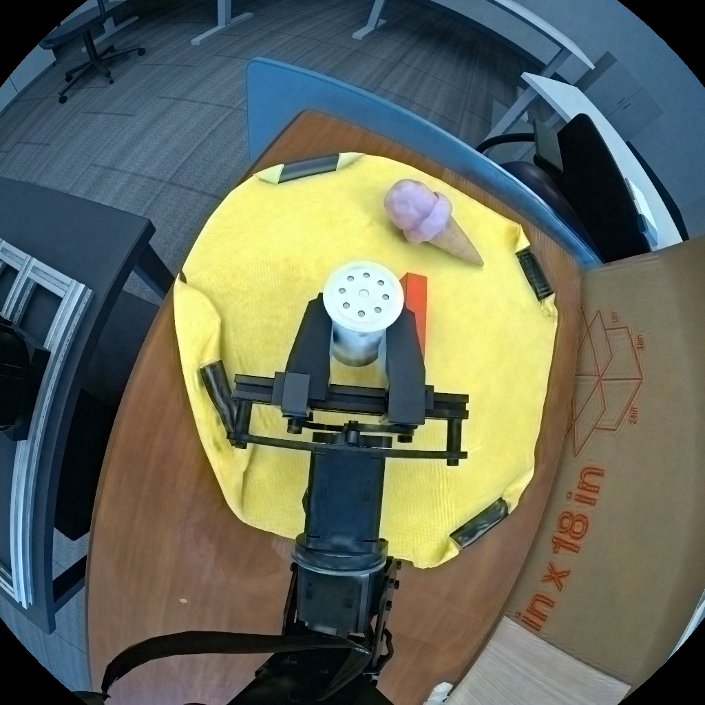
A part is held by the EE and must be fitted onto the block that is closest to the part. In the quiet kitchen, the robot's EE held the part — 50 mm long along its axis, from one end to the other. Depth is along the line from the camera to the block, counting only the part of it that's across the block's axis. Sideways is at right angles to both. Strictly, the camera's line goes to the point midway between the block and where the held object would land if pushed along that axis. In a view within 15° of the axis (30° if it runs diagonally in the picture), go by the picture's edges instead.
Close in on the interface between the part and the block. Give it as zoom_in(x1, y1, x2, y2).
zoom_in(210, 220, 480, 490)
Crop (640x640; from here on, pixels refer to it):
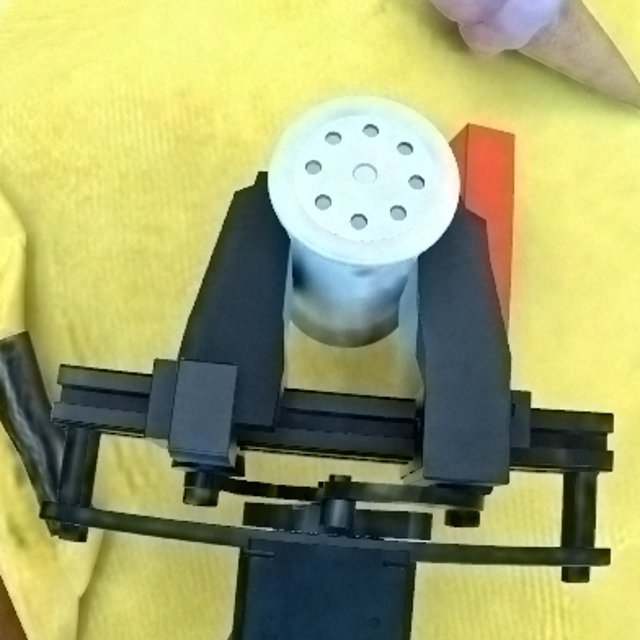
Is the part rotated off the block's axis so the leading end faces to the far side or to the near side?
Far side
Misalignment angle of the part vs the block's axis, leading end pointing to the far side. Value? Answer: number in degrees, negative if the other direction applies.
5
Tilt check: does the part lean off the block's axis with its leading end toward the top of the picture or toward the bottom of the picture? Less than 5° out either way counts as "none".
Down
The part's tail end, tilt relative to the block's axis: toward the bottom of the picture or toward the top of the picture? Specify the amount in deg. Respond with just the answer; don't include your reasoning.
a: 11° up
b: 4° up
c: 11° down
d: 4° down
a
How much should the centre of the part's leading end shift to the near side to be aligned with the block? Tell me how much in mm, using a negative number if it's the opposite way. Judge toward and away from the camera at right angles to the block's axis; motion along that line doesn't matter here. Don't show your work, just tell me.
-28.8
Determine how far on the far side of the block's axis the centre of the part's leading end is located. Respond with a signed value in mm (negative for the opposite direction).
-28.8
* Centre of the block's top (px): (485, 295)
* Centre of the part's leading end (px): (346, 281)
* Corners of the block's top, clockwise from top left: (467, 120), (516, 132), (499, 486), (444, 483)
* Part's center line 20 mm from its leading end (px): (352, 247)
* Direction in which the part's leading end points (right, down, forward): [-0.05, 0.29, 0.96]
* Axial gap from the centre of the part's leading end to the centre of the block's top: 3.3 mm
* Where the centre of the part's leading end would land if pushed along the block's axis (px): (343, 285)
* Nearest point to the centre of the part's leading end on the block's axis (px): (491, 293)
